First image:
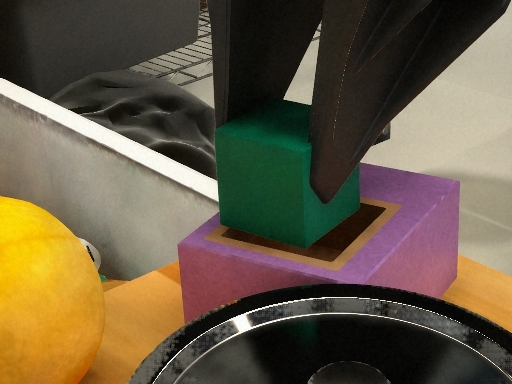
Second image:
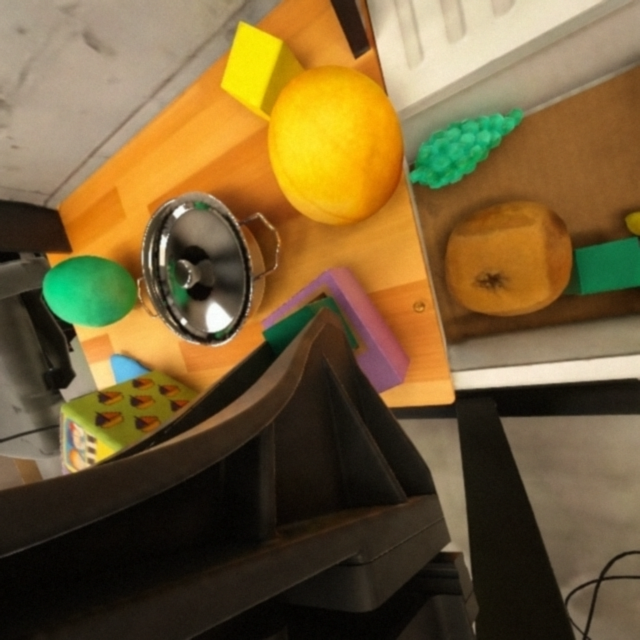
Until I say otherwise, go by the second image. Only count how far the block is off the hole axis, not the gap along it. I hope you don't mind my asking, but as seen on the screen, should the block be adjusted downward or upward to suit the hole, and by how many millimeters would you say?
Downward, 3 mm
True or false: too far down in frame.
False
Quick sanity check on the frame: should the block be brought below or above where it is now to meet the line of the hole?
Below
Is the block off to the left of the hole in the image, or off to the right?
It's off to the right.
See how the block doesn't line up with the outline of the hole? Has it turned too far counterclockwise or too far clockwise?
clockwise
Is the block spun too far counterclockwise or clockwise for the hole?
Clockwise
